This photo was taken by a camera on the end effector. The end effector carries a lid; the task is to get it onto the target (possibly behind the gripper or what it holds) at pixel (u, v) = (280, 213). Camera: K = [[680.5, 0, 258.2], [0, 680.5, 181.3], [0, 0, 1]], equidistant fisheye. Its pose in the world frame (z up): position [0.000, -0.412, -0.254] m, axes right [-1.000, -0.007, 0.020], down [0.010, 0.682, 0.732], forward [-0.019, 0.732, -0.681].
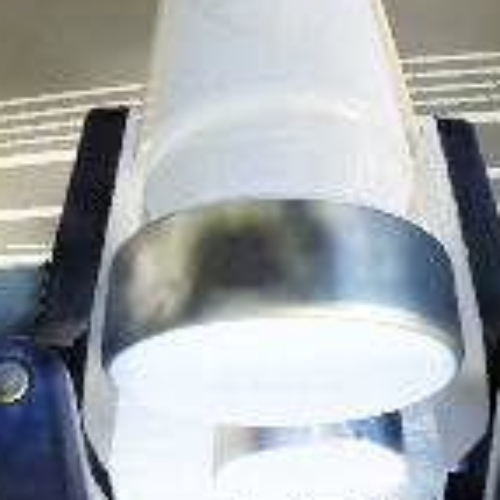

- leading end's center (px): [280, 284]
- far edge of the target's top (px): [284, 295]
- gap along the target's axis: 12.2 mm
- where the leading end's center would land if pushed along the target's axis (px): [277, 213]
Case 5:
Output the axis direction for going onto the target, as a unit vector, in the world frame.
[0.00, 0.00, -1.00]
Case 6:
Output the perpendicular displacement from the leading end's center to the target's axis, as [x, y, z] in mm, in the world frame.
[-0.5, 0.0, 0.0]
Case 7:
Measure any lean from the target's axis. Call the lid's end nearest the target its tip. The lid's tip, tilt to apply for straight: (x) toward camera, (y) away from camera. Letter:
y
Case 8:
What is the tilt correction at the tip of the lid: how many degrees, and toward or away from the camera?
9° away from the camera
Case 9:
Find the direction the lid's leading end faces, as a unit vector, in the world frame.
[-0.01, -0.15, -0.99]
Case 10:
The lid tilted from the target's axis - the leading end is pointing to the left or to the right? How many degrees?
1° right
